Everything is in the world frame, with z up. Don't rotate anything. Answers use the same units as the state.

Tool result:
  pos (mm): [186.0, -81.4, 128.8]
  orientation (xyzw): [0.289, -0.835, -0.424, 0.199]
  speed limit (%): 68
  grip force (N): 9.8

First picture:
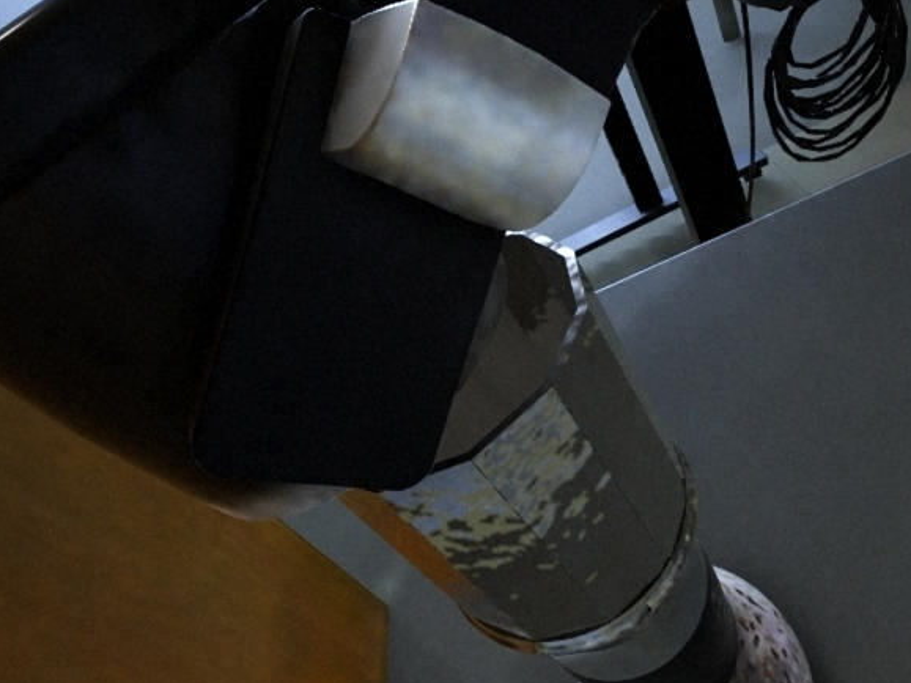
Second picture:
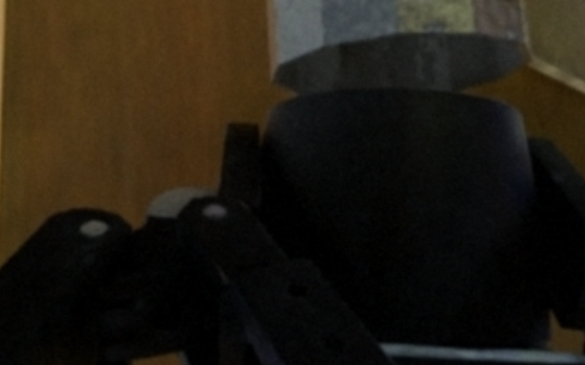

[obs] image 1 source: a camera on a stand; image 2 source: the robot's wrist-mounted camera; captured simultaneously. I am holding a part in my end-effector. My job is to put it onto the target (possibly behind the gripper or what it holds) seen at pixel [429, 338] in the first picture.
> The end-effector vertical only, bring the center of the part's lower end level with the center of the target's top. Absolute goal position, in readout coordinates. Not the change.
[186.0, -81.4, 122.6]
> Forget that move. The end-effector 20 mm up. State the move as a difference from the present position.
[0.0, 0.0, 20.0]
